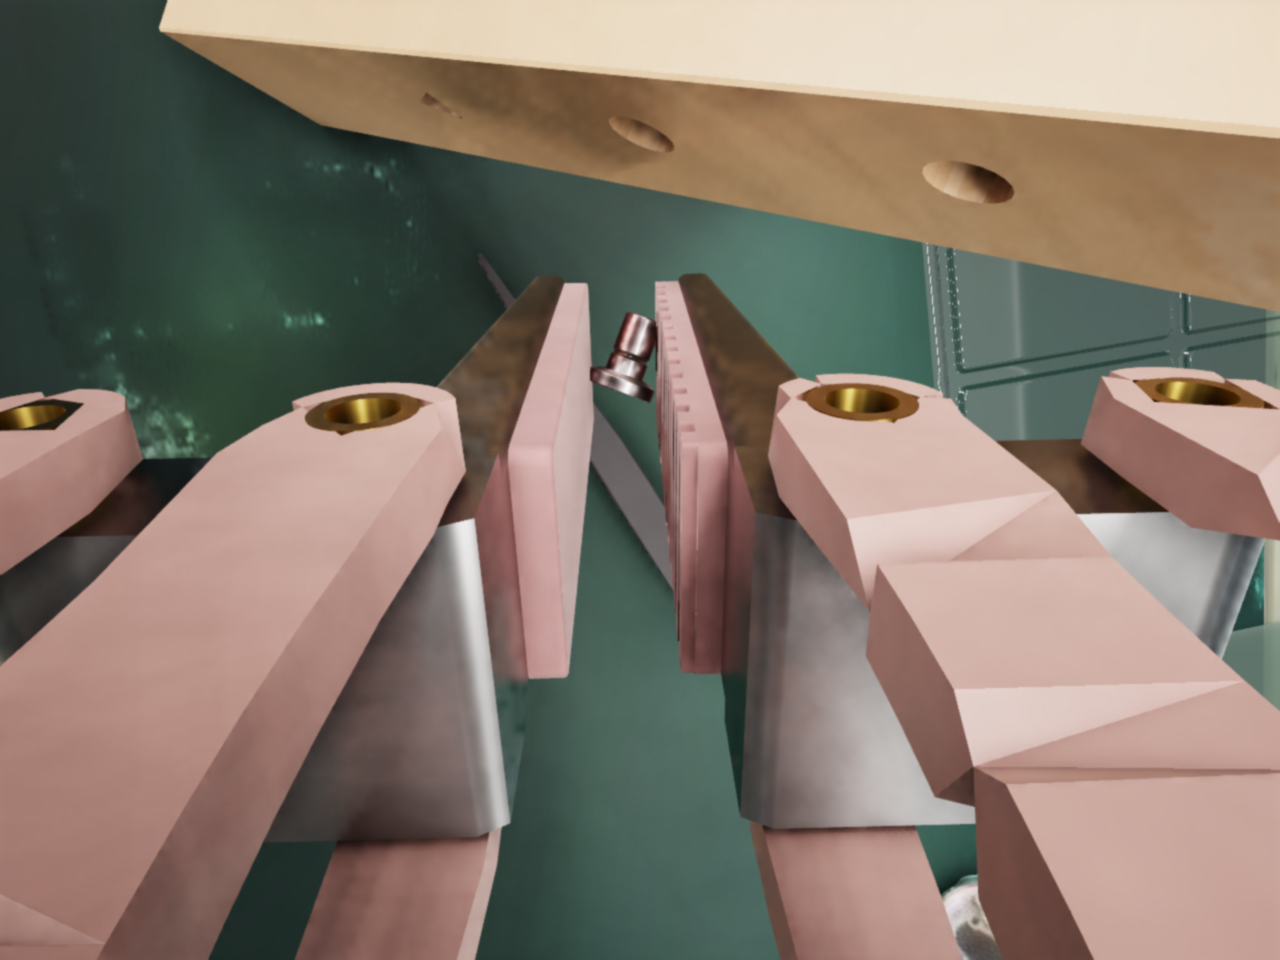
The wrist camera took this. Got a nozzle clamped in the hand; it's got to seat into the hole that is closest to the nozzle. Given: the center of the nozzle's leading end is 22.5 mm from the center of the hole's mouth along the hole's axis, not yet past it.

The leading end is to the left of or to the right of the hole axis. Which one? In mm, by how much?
right, 9.0 mm

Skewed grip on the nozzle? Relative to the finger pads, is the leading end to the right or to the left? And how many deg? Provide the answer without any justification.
right, 22 degrees

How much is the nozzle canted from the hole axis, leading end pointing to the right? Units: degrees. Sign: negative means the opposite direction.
-1

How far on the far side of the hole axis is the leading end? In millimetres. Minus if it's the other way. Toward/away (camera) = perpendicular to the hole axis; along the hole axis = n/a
-3.2

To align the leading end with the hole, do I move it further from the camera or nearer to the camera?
further

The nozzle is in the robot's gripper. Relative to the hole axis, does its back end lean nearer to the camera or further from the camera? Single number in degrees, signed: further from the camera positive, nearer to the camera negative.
2

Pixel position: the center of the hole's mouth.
(641, 134)

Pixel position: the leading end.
(644, 318)

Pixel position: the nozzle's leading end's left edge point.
(626, 311)

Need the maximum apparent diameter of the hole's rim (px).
71 px

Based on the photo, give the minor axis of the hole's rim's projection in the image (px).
22 px

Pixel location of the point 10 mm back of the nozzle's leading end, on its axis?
(618, 389)

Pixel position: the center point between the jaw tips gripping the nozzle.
(623, 357)

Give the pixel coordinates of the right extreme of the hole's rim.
(674, 149)

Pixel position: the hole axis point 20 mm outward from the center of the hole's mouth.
(587, 277)

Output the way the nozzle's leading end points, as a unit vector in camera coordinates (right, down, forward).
[0.35, -0.93, -0.11]

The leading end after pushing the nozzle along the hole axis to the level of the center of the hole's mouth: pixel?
(707, 155)
